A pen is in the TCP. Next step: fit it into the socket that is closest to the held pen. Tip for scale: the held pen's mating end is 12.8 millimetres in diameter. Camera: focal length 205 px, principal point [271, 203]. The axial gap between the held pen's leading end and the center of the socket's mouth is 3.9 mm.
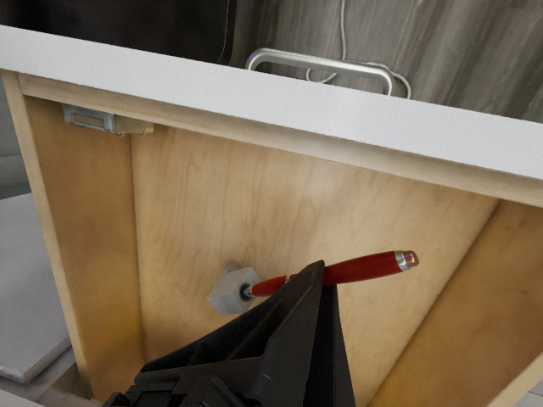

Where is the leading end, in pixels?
[245, 292]
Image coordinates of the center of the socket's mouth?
[246, 292]
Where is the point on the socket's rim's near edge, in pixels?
[240, 293]
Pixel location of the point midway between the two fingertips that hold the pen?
[322, 271]
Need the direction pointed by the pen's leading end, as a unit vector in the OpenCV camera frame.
[-0.71, 0.38, 0.59]
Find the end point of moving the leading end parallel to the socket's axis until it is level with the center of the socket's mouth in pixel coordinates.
[242, 293]
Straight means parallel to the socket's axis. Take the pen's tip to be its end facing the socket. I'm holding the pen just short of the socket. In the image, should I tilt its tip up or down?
Up
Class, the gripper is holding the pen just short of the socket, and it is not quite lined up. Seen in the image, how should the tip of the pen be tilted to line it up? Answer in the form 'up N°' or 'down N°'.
up 2°
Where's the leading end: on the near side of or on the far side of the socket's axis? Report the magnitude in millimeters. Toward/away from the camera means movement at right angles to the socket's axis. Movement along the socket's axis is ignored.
4 mm to the near side
